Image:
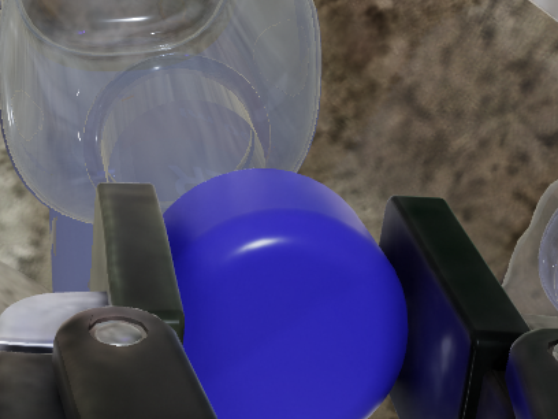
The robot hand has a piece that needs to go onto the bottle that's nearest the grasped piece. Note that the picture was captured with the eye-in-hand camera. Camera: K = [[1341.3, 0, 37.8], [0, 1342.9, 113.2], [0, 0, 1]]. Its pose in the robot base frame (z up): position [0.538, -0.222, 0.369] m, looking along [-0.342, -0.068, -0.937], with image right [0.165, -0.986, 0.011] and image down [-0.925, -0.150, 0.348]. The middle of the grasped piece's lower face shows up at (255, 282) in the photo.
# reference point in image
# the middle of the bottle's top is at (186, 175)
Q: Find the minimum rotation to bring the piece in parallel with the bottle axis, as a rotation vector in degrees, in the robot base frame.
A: [1, -6, 0]

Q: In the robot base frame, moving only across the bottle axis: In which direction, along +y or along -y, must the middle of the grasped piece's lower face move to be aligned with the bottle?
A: +y

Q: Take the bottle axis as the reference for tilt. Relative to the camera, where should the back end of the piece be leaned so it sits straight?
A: Away from the camera

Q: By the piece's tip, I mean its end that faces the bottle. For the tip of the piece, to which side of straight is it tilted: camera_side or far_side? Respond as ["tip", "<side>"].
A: ["tip", "far_side"]

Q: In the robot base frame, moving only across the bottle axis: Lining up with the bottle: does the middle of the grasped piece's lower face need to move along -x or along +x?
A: -x

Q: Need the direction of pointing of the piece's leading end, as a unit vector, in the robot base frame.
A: [-0.10, -0.02, -0.99]

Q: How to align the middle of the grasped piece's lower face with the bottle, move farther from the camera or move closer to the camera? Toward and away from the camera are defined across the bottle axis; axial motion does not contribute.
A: Farther

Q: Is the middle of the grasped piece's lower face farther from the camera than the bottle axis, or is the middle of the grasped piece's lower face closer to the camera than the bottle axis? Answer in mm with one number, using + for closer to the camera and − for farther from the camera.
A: 1.3
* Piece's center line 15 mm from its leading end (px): (276, 329)
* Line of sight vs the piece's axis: 24°
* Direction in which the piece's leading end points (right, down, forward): [-0.01, -0.25, 0.97]
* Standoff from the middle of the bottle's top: 41.6 mm
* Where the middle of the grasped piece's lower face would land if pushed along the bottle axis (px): (212, 159)
